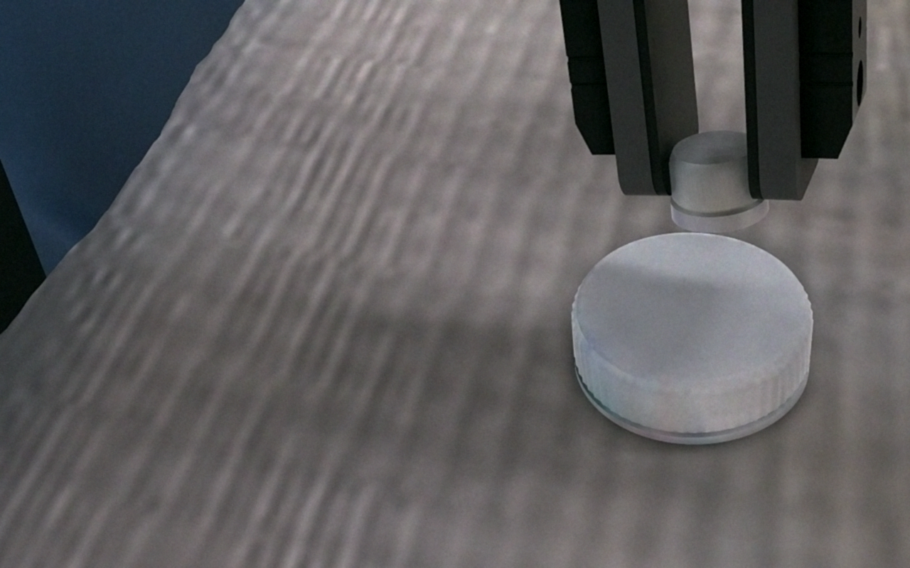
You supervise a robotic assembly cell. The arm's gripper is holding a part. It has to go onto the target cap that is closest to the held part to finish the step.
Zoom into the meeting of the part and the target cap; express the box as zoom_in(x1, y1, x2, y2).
zoom_in(410, 68, 910, 568)
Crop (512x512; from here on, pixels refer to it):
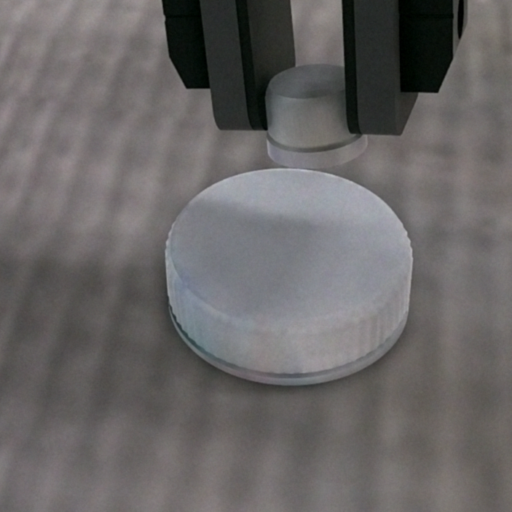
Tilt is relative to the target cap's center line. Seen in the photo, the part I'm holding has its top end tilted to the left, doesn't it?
Yes
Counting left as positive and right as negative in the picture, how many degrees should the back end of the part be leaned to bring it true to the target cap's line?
-6.8°
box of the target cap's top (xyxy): [169, 166, 410, 325]
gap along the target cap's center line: 21.0 mm
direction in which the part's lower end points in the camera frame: [0.18, 0.87, 0.47]
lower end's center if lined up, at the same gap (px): (290, 134)
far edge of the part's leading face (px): (318, 125)
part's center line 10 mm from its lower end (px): (311, 83)
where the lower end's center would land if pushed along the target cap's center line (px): (312, 253)
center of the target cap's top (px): (287, 240)
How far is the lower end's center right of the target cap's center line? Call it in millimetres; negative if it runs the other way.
4.0
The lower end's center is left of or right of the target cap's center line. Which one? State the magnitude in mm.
right, 4.0 mm
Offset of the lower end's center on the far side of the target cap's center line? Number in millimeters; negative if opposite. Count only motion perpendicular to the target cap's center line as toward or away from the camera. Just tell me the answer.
-2.7
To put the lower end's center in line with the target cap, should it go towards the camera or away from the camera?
away
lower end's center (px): (317, 146)
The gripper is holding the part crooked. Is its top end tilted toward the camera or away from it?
away
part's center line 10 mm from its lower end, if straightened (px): (319, 90)
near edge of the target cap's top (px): (283, 326)
